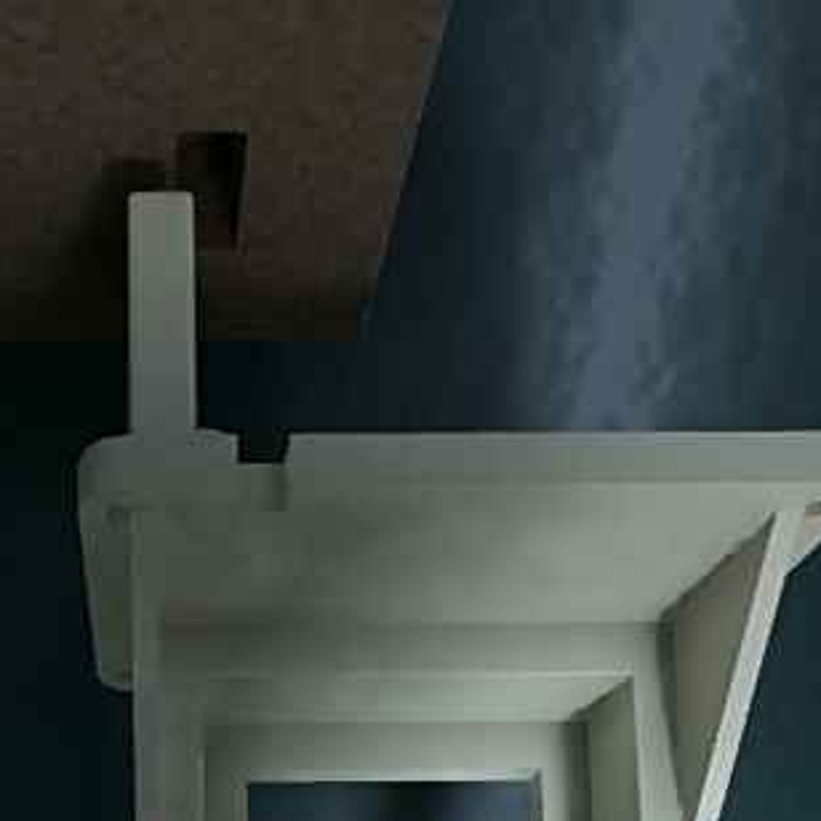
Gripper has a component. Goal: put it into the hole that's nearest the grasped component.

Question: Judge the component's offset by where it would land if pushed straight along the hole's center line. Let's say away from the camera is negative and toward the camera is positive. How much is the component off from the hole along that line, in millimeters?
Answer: +1.8 mm

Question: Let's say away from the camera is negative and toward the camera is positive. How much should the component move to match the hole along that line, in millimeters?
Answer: -1.8 mm

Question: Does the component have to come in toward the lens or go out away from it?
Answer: out

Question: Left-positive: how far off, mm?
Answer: 4.0 mm

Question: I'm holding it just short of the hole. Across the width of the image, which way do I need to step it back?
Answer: To the right.
